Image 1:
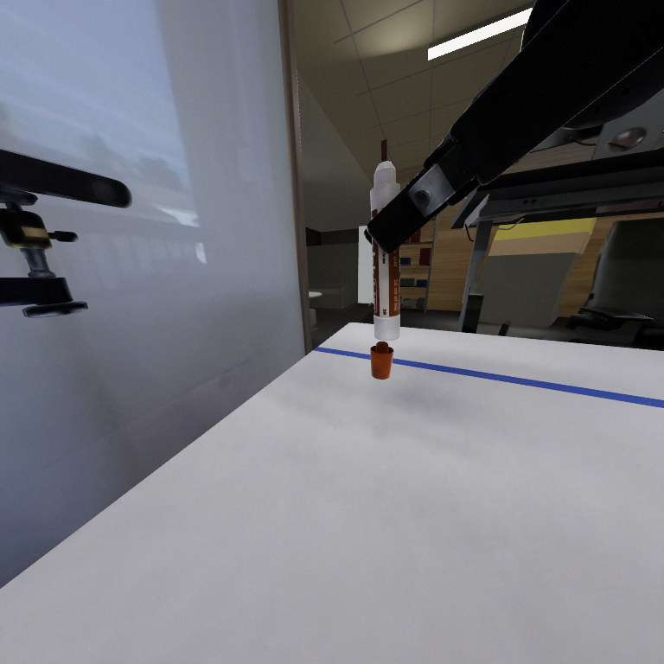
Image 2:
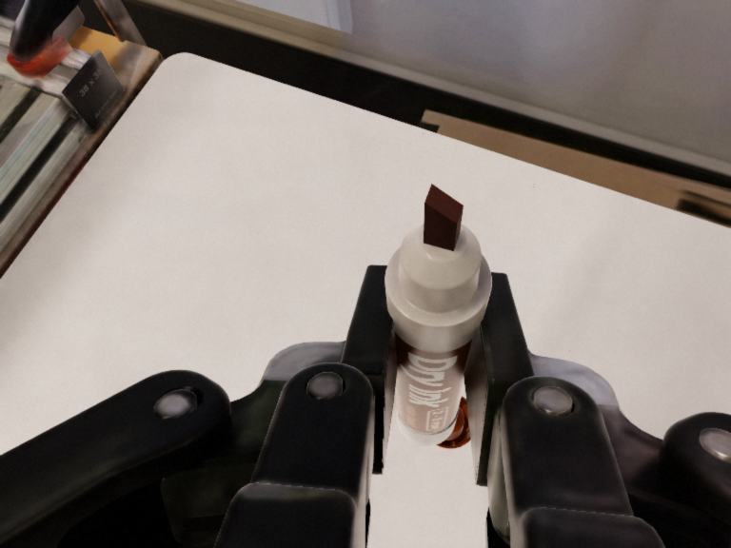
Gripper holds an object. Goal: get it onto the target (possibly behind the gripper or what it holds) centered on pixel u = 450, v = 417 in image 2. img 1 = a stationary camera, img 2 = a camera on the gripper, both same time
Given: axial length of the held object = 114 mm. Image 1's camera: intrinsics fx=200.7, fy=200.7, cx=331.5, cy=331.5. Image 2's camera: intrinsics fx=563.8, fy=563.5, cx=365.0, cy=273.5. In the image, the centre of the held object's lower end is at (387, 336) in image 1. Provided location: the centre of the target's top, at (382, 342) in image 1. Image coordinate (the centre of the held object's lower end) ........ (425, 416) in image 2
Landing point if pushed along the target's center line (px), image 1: (386, 346)
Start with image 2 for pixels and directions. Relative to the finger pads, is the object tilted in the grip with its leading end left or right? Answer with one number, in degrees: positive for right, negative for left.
1
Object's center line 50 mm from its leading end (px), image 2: (430, 363)
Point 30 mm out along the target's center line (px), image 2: (457, 399)
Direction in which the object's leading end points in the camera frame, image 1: [0.10, 0.95, 0.31]
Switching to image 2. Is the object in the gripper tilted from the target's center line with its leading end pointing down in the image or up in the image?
Down
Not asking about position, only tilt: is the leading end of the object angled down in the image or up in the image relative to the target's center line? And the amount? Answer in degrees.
Down, 4 degrees
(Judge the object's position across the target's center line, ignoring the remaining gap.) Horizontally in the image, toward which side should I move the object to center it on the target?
The right.
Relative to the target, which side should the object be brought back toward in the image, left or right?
Right
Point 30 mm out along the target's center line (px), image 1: (384, 304)
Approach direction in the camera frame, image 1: [0.02, 0.95, 0.31]
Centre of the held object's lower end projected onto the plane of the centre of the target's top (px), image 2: (425, 420)
